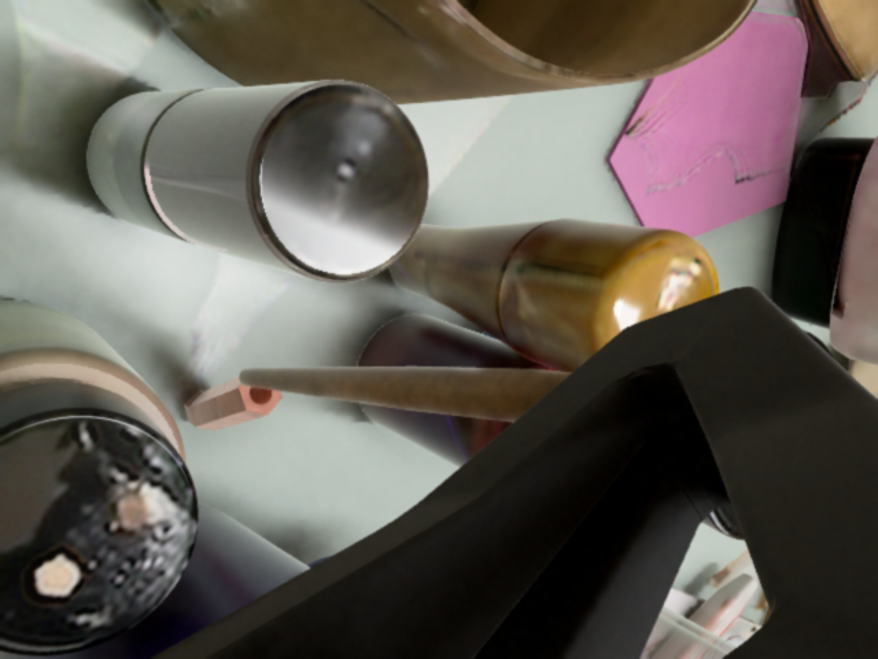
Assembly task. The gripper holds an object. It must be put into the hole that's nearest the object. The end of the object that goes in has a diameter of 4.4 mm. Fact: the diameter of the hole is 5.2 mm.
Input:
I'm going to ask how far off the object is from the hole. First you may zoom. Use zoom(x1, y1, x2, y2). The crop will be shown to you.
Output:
zoom(180, 310, 320, 450)
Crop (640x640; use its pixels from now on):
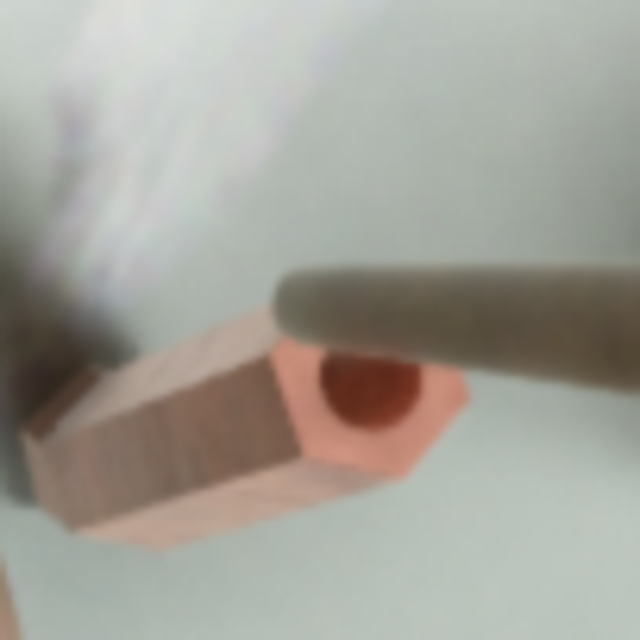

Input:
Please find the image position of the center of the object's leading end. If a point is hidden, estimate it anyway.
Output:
(300, 304)

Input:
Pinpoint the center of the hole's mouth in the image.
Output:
(371, 376)

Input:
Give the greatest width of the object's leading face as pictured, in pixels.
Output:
77 px

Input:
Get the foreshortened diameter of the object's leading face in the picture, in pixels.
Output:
73 px

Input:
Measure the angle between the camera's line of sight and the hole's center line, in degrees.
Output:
20°

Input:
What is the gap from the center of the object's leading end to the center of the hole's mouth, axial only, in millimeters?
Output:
1.6 mm

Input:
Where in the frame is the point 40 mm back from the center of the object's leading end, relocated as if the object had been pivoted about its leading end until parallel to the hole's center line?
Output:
(620, 169)

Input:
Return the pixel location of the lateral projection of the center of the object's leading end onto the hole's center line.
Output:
(382, 372)

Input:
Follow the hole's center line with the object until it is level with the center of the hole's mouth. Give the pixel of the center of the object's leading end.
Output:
(289, 309)

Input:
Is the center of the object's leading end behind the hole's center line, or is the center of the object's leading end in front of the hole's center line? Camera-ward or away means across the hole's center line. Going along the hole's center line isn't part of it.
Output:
In front

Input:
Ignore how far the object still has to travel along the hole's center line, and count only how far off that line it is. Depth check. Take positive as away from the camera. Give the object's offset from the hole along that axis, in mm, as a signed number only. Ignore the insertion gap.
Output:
-2.6

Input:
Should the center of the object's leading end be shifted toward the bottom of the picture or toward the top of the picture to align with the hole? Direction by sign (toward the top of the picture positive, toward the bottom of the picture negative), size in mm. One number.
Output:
-4.5

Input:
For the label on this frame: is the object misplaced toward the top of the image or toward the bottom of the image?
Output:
Top

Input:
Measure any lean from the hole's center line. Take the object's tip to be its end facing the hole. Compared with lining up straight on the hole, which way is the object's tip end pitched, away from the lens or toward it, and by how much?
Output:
Away from the lens, 4°

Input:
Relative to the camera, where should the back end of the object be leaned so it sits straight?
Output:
Away from the camera

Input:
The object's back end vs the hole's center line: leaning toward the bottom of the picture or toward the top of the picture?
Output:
Down

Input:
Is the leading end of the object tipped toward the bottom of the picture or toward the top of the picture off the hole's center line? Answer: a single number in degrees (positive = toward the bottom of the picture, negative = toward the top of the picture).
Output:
-8
